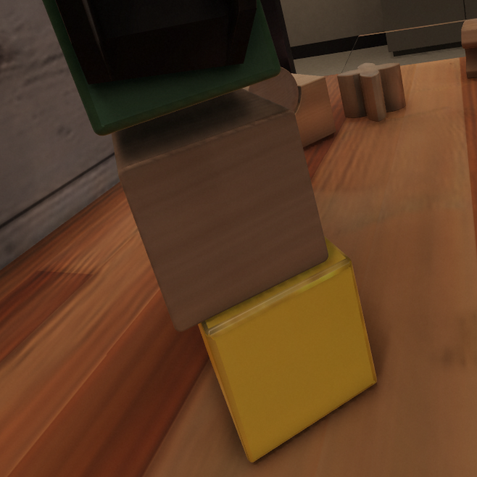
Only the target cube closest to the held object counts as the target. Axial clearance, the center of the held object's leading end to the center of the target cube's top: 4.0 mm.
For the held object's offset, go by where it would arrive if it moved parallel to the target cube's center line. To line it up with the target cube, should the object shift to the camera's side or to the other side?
the other side

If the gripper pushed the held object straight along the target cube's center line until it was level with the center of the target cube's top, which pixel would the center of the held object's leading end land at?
[191, 120]

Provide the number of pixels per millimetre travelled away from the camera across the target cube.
1.4

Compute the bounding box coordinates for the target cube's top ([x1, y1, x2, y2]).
[108, 84, 295, 171]

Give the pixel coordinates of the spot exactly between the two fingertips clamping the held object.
[166, 63]

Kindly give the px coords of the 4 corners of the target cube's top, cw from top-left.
[108, 126], [239, 84], [295, 107], [115, 171]

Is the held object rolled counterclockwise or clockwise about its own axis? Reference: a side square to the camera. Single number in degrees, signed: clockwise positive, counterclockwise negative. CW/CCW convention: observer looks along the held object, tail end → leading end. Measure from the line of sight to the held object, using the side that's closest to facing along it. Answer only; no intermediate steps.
-5

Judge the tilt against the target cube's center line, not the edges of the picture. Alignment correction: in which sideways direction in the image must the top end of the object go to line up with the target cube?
Right

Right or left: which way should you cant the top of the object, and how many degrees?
Right, 2 degrees

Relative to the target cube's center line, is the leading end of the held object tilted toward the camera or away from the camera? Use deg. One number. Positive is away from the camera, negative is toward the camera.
-7

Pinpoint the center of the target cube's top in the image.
[191, 117]

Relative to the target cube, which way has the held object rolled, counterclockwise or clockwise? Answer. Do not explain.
clockwise
